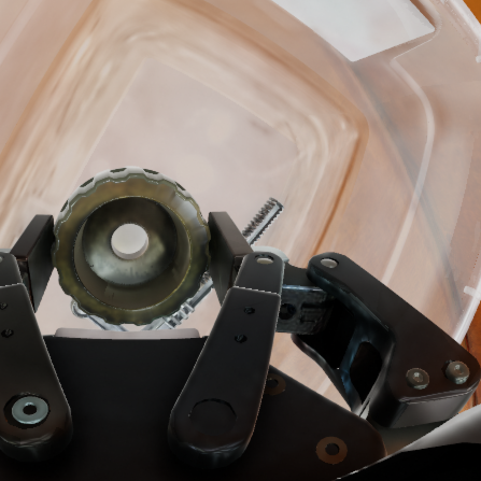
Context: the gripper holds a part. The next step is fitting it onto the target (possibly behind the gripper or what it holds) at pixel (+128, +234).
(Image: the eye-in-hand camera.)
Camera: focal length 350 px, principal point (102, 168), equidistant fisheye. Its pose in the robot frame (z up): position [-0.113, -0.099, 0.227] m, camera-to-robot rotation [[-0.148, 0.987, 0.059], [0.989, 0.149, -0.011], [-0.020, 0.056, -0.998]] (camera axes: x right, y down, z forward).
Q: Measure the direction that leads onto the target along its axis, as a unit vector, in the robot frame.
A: [0.00, 0.00, -1.00]
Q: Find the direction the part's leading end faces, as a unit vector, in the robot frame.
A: [0.02, 0.01, -1.00]
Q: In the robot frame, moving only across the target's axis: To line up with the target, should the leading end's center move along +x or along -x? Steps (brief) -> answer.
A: Move right ≈ 1.1 mm, along [-0.15, 0.99, 0.00]
Move down in the image ≈ 4.9 mm, along [0.99, 0.15, 0.00]
x: 1.1 × -0.15 + 4.9 × 0.99 = 4.7 mm
Answer: +x
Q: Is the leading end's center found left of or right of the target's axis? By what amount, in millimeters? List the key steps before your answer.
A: Leading end at (128, 236), target at (128, 234)
Gap along the axis ≈ 22.8 mm
Pushed straight on, it lands at (126, 225)
Its miss has a component of 2.1 px left
Scale that way ≈ 2.01 px/mm
Offset = 2.1 / 2.01 = 1.0 mm
Answer: Left, 1.0 mm
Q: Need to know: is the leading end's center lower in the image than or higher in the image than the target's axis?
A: Higher
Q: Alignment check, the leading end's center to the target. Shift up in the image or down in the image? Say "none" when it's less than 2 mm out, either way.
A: Down
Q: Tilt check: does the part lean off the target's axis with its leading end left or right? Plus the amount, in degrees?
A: 0°
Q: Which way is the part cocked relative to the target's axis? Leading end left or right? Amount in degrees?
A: 0°
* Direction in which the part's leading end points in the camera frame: [0.02, -0.04, 1.00]
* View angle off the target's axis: 14°
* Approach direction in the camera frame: [0.02, -0.06, 1.00]
